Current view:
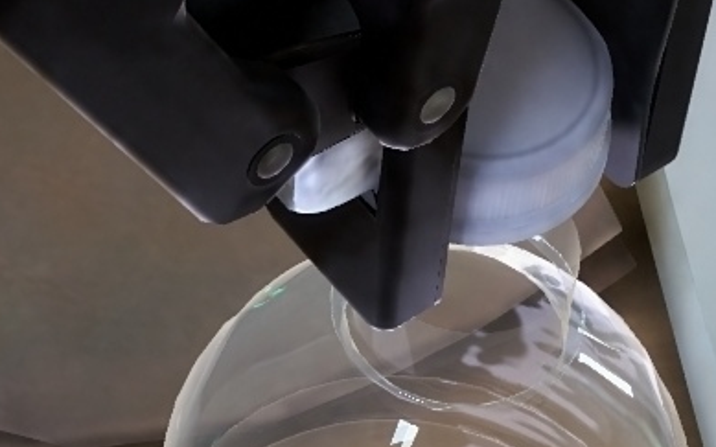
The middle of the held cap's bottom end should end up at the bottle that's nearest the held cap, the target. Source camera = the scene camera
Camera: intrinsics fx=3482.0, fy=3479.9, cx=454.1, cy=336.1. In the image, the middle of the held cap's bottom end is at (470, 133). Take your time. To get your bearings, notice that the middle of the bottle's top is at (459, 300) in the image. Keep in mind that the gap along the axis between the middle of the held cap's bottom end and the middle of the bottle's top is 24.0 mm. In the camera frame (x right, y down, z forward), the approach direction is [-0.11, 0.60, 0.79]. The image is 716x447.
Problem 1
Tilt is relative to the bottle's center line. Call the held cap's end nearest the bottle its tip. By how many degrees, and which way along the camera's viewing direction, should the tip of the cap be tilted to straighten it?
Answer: 4° toward the camera
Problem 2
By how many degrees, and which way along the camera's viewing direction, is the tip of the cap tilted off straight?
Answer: 4° away from the camera
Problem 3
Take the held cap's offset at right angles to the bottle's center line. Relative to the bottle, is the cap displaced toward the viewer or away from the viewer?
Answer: Away from the viewer
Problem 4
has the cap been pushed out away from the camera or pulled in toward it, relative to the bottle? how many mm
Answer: pushed out away from the camera, 2.8 mm
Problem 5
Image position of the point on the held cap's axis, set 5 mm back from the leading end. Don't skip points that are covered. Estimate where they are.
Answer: (475, 104)
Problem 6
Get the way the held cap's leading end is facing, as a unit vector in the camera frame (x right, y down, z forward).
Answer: [-0.09, 0.54, 0.84]
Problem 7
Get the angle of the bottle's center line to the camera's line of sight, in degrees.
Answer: 38
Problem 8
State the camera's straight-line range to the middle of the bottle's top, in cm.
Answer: 37.4 cm
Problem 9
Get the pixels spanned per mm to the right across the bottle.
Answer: 9.3
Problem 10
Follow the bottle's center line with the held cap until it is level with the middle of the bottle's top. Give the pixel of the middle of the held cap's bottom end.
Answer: (446, 277)
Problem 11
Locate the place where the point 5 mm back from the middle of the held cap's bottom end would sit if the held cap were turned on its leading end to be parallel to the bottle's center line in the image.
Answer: (476, 101)
